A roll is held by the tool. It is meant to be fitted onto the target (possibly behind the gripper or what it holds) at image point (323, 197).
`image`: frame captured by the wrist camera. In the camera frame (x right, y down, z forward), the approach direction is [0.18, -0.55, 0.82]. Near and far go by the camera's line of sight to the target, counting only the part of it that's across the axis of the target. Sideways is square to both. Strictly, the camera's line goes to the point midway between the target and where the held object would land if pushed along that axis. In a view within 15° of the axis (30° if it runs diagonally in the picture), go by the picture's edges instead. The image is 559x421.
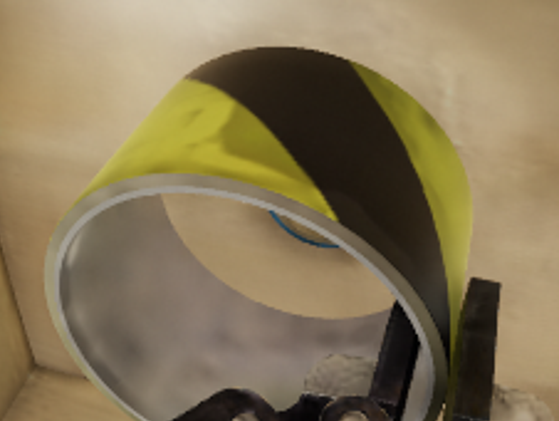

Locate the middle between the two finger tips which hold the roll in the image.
(446, 302)
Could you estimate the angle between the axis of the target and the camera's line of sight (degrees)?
37°
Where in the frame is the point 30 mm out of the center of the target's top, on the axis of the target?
(294, 269)
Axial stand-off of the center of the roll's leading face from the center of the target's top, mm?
10.6 mm
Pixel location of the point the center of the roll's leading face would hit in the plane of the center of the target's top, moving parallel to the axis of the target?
(310, 181)
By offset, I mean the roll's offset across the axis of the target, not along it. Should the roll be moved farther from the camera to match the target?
Yes
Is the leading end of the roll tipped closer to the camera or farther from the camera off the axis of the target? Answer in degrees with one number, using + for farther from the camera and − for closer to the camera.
0
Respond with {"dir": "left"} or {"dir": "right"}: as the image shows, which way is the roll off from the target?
{"dir": "left"}
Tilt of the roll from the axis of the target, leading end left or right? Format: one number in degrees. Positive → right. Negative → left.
0
